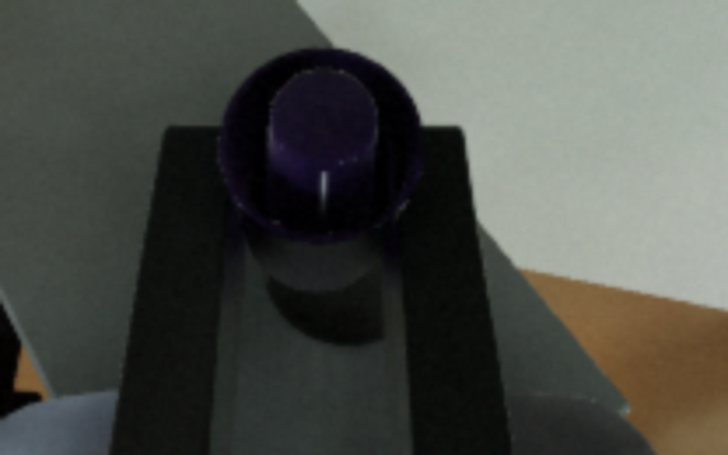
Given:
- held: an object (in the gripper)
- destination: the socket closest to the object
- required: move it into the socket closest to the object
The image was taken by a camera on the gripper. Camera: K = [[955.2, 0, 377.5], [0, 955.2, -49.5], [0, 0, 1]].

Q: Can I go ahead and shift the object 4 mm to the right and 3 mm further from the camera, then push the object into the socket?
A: No. Swing the object's rear end 7 degrees further from the camera, pivoting on its leading end. Then make that move, and guide it straight in.
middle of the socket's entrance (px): (349, 255)
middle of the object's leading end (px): (317, 217)
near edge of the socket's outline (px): (342, 345)
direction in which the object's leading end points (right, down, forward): [-0.07, 0.53, 0.84]
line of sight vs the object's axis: 17 degrees
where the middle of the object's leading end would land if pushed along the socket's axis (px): (315, 274)
